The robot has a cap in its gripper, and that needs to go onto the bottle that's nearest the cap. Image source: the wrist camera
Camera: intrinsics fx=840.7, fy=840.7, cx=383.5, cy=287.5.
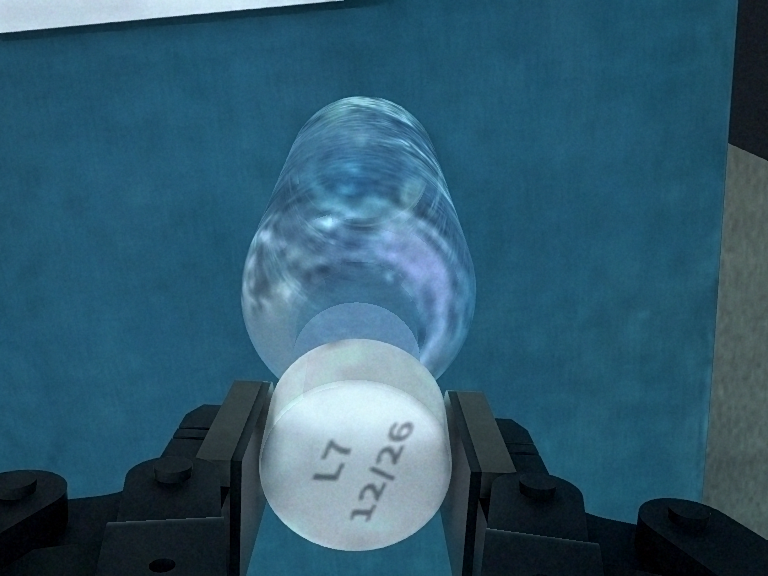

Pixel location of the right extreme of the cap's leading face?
(445, 420)

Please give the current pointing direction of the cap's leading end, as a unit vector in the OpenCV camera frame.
[-0.02, -0.32, 0.95]

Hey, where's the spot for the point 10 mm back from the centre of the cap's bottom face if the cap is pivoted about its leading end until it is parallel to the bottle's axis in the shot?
(357, 448)

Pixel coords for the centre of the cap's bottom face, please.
(357, 419)

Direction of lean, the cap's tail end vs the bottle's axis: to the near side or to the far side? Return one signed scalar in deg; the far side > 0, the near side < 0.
-1.2

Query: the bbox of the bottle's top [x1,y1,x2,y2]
[293, 303, 419, 418]

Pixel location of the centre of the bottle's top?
(356, 362)

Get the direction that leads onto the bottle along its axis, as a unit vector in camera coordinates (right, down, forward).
[-0.02, -0.34, 0.94]

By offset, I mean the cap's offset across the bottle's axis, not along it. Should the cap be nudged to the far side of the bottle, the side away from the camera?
No

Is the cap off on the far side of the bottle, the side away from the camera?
Yes

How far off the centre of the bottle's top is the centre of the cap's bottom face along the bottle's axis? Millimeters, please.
20.5 mm

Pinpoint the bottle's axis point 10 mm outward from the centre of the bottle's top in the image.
(356, 384)
